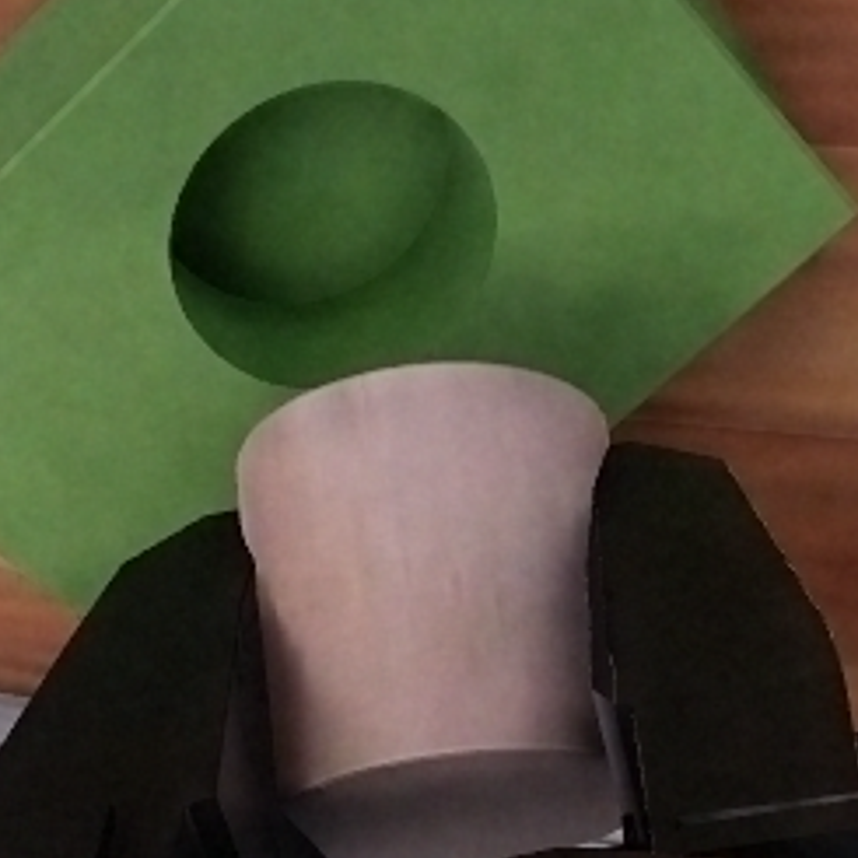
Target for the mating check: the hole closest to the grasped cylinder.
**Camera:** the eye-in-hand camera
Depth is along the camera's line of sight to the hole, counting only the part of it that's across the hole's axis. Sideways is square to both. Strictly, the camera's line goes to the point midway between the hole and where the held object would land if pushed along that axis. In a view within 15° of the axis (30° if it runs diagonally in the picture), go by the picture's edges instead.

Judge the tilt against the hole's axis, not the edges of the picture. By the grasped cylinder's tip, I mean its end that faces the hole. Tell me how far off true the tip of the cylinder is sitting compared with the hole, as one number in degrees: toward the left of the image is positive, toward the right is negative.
-17°

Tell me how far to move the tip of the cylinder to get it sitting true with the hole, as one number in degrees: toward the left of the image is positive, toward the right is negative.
17°

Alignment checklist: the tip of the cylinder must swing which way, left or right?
left

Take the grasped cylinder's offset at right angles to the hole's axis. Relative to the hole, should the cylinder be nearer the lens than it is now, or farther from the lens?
Nearer

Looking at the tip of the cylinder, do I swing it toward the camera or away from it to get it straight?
Away

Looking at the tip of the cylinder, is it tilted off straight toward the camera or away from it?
Toward

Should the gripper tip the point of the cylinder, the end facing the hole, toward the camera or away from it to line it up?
Away from it
